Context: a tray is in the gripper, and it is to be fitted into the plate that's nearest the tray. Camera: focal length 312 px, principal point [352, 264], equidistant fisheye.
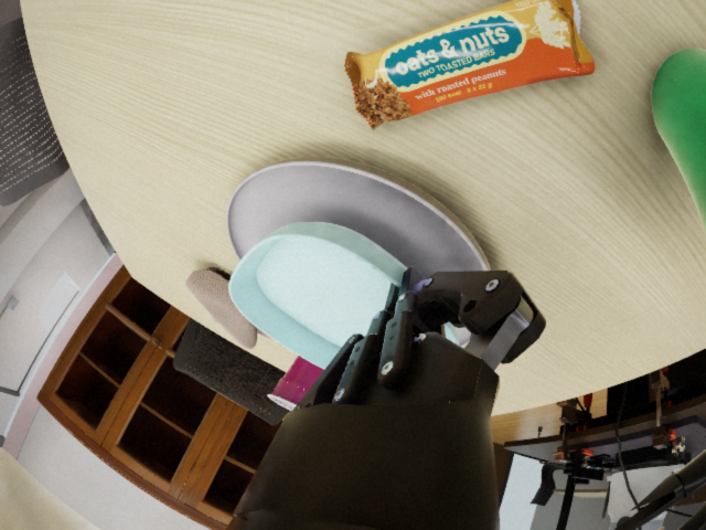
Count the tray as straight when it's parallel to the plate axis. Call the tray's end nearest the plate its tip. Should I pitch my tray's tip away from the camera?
No.
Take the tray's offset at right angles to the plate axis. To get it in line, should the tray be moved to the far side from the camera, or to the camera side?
To the far side from the camera, 5.5 mm.
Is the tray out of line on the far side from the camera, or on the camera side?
On the camera side, 5.5 mm.
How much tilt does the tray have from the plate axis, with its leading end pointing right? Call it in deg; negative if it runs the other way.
-2.0
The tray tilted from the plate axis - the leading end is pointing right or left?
Left
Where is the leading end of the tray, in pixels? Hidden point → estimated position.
[344, 300]
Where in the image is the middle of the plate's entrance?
[346, 286]
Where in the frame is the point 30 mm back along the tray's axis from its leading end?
[332, 328]
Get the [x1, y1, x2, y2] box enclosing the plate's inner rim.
[227, 166, 491, 354]
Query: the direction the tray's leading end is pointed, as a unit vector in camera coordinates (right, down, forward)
[0.32, -0.71, 0.62]
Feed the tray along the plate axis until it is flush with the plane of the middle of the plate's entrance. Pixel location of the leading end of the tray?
[351, 285]
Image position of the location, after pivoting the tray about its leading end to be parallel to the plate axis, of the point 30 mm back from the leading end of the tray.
[331, 329]
